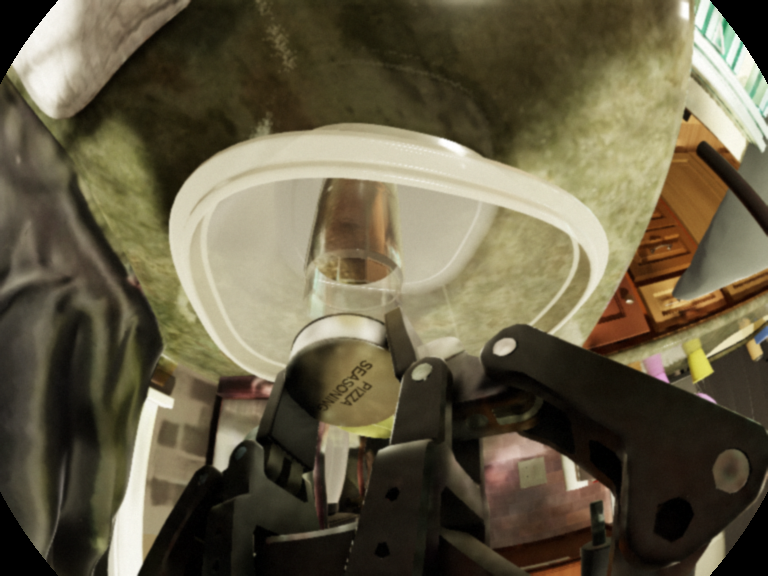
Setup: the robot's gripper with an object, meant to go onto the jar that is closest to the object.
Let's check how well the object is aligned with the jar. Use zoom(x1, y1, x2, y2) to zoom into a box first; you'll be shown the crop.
zoom(280, 240, 490, 450)
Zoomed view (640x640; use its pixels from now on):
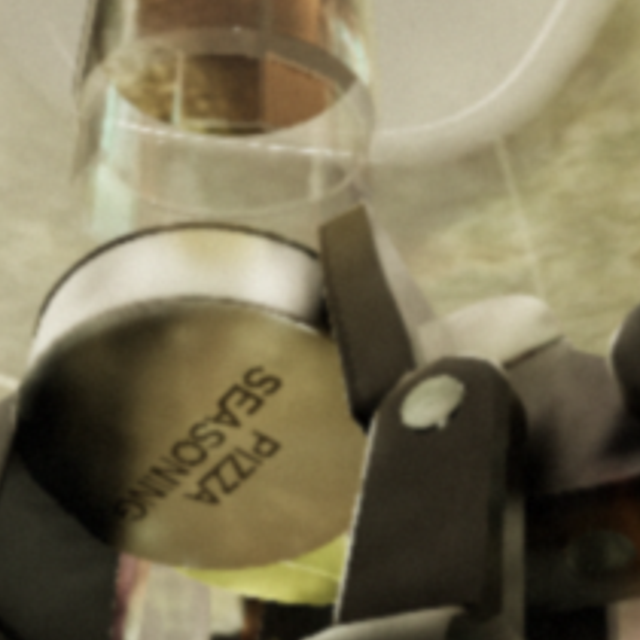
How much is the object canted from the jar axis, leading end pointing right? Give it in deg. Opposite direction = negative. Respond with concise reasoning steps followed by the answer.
Leading end at x=210, y=373
10 mm back along its center line: x=207, y=428
If it were straight, that would be at x=208, y=450
The difference has a component of 1.3 px left
At about 8.56 px/mm, that's 1.3 / 8.56 = 0.2 mm
Its tail end leans asin(0.2 / 10) = 1° that way, so its leading end points right
Answer: 1
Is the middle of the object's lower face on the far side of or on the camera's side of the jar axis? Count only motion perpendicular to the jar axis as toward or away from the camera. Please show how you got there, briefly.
Leading end at x=210, y=373, jar at x=221, y=214
Gap along the axis ≈ 17.3 mm
Pushed straight on, it lands at x=215, y=253
Its miss has a component of 39.6 px away from the camera
Scale that way ≈ 4.01 px/mm
Offset = 39.6 / 4.01 = 9.9 mm
Answer: far side
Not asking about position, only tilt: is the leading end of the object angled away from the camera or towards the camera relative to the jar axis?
away
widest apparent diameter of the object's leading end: 359 px
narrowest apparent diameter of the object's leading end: 277 px
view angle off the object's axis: 40°
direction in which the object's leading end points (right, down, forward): [-0.06, -0.43, 0.90]
